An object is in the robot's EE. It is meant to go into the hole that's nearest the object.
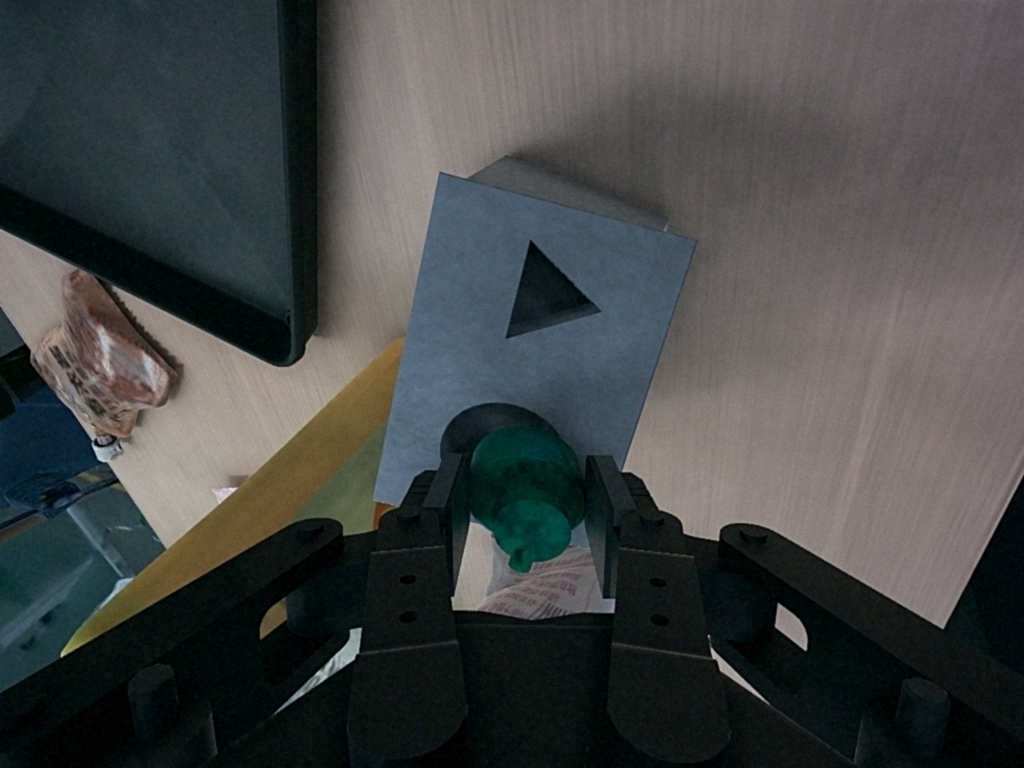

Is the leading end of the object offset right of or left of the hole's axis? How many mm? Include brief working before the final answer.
Leading end at [527, 470], hole at [503, 455]
Gap along the axis ≈ 0.3 mm
Pushed straight in, it lands at [527, 469]
Its miss has a component of 22.9 px right
Scale that way ≈ 3.2 px/mm
Offset = 22.9 / 3.2 = 7.2 mm
Answer: Right, 7.2 mm

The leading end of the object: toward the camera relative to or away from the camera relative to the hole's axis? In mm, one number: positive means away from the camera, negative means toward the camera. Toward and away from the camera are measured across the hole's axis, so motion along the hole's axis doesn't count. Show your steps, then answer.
Leading end at [527, 470], hole at [503, 455]
Gap along the axis ≈ 0.3 mm
Pushed straight in, it lands at [527, 469]
Its miss has a component of 14.8 px away from the camera
Scale that way ≈ 2.96 px/mm
Offset = 14.8 / 2.96 = 5.0 mm
Answer: 5.0

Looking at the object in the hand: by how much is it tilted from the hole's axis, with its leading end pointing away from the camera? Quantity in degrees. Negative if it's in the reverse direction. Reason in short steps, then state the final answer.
Leading end at [527, 470]
30 mm back along its center line: [530, 519]
If it were straight, that would be at [530, 517]
The difference has a component of 1.4 px away from the camera
At about 3.45 px/mm, that's 1.4 / 3.45 = 0.4 mm
Its back end leans asin(0.4 / 30) = 1° that way, so its leading end points toward the camera
Answer: -1

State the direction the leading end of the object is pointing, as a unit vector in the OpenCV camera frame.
[-0.01, -0.28, 0.96]

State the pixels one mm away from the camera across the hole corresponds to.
3.0
